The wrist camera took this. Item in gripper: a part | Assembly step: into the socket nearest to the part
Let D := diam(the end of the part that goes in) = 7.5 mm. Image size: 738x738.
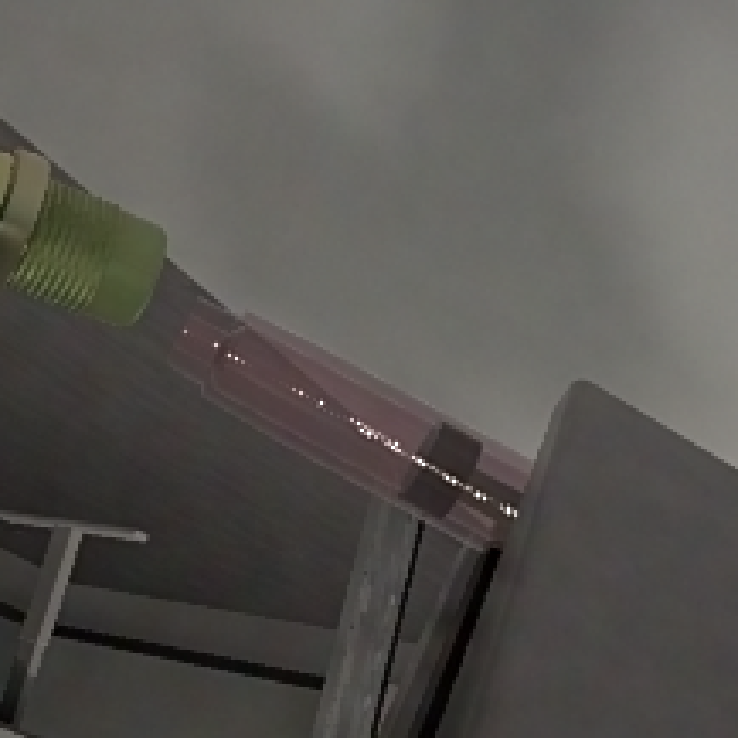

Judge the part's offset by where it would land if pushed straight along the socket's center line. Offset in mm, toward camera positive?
6.7 mm

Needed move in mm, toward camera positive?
-6.7 mm

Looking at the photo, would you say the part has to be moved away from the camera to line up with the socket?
Yes

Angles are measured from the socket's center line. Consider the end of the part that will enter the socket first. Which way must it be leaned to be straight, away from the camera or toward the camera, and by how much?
Toward the camera, 17°

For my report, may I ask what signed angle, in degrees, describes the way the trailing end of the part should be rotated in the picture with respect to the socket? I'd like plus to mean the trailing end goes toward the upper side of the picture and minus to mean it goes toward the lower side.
+7°

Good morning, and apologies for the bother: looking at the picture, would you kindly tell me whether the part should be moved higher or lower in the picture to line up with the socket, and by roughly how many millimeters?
Higher, by 2.6 mm
